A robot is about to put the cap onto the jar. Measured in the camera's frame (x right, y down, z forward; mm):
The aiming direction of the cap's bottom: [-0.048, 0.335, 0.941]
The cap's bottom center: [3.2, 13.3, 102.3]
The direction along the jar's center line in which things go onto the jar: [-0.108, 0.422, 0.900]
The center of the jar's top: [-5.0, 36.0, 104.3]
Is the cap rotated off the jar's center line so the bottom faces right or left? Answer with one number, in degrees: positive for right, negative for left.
+3
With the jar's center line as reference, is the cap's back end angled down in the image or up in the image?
down
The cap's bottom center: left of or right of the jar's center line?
right
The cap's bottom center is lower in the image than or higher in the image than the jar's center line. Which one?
higher
